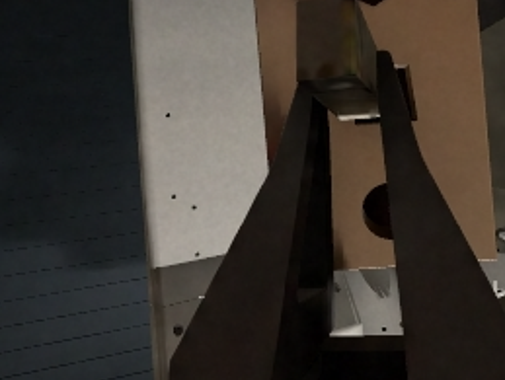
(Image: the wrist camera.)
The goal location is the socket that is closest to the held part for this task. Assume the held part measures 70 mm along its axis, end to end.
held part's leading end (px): [362, 95]
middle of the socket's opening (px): [381, 94]

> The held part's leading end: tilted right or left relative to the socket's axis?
right

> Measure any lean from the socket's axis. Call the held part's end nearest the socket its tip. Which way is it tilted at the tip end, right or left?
right

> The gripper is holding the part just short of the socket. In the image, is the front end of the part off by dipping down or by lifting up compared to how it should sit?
down

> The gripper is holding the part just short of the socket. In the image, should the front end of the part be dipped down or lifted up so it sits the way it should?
up

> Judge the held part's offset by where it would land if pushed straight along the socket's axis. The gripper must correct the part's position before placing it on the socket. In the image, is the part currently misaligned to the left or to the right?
To the left

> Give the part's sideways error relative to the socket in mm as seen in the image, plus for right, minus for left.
-6.7 mm
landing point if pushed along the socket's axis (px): [362, 95]
